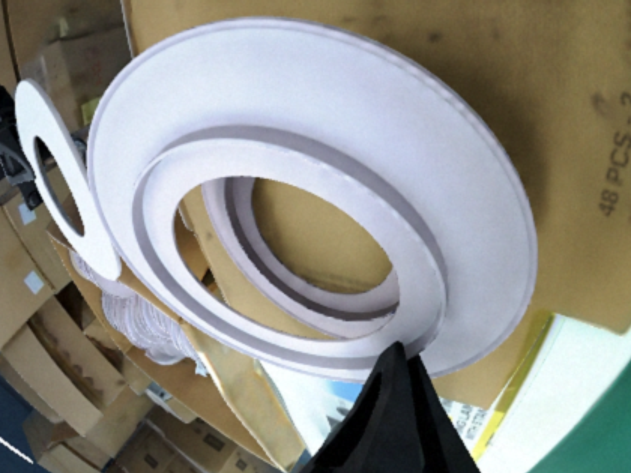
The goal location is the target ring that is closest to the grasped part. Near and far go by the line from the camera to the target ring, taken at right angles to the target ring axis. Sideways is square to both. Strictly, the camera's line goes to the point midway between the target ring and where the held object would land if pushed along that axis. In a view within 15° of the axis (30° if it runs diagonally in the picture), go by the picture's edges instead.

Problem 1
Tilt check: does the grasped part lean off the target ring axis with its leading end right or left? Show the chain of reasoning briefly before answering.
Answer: Leading end at (278, 275)
10 mm back along its center line: (269, 294)
If it were straight, that would be at (264, 290)
The difference has a component of 6.5 px right
At about 2.49 px/mm, that's 6.5 / 2.49 = 2.6 mm
Its back end leans asin(2.6 / 10) = 15° that way, so its leading end points left
Final answer: Left
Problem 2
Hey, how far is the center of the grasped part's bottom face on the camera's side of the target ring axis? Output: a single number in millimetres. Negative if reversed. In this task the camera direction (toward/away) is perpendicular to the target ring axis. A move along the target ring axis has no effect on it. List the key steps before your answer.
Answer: Leading end at (278, 275), target ring at (309, 236)
Gap along the axis ≈ 52.5 mm
Pushed straight on, it lands at (338, 214)
Its miss has a component of 36.1 px closer to the camera
Scale that way ≈ 1.28 px/mm
Offset = 36.1 / 1.28 = 28.2 mm
Final answer: +28.2
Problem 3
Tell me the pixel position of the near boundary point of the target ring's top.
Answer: (383, 164)
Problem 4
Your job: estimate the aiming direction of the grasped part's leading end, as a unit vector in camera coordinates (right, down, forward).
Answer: [0.23, -0.78, 0.59]
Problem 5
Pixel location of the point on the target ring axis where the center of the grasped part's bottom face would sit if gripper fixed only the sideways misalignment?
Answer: (252, 294)
